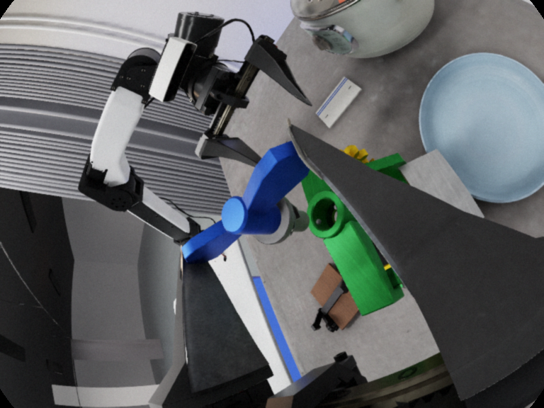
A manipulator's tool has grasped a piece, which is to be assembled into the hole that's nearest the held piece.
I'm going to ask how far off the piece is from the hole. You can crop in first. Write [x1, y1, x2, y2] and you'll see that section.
[190, 180, 360, 350]
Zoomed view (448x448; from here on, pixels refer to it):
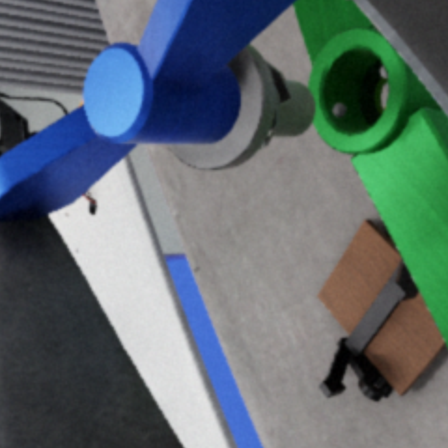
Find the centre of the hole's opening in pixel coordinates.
[352, 90]
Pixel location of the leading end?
[294, 109]
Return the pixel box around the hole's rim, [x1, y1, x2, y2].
[320, 47, 387, 133]
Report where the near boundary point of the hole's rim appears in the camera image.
[387, 93]
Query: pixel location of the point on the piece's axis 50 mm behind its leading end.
[123, 93]
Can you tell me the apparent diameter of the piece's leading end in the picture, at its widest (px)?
56 px
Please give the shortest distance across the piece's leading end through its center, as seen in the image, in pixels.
48 px
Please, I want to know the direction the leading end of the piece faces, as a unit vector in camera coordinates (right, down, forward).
[0.61, 0.11, 0.78]
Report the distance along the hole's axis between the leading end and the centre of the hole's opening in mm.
17 mm
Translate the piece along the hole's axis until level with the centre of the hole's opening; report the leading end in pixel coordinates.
[344, 113]
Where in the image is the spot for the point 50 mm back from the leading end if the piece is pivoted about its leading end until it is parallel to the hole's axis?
[79, 87]
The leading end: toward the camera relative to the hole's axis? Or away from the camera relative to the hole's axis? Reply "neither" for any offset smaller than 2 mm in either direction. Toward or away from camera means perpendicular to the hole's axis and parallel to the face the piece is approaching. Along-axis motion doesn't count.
neither
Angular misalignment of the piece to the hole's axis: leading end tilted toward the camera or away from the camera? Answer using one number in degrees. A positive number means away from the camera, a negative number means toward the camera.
14
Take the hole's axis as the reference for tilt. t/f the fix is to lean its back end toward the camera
false
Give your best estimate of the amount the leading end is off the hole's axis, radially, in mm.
6 mm
